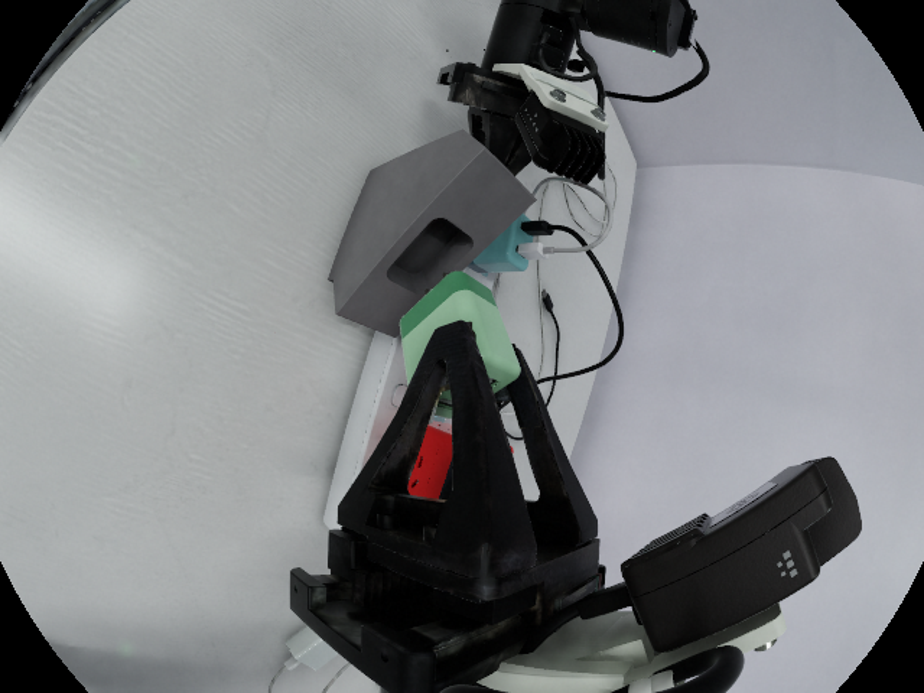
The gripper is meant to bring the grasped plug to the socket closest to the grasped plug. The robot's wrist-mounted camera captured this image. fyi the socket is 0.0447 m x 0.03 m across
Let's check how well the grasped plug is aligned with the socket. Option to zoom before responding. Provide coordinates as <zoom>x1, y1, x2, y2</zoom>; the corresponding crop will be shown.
<zoom>350, 200, 500, 350</zoom>
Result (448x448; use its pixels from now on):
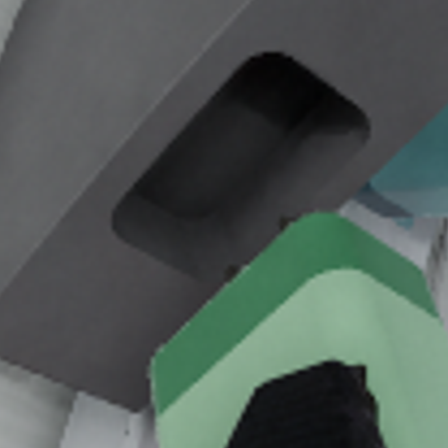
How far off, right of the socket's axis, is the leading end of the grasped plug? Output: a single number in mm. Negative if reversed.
-0.8
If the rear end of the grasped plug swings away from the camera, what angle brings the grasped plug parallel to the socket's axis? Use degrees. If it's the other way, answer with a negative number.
0
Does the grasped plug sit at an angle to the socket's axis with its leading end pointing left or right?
Right
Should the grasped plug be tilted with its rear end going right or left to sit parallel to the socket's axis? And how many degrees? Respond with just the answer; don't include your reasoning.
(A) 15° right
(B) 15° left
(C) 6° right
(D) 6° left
C
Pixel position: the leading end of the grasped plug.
(266, 248)
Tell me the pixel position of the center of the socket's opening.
(240, 174)
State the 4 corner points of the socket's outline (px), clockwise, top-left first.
(265, 38), (384, 126), (220, 292), (96, 227)
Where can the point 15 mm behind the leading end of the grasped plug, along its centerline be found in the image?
(282, 314)
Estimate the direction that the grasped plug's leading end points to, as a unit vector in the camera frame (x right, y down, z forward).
[-0.21, -0.78, 0.60]
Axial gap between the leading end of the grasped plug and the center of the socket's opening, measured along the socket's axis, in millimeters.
20.7 mm
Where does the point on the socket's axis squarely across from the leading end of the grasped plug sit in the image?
(271, 248)
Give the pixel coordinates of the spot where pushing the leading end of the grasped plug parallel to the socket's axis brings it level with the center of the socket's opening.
(236, 175)
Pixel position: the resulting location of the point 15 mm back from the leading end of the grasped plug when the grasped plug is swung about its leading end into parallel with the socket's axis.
(292, 310)
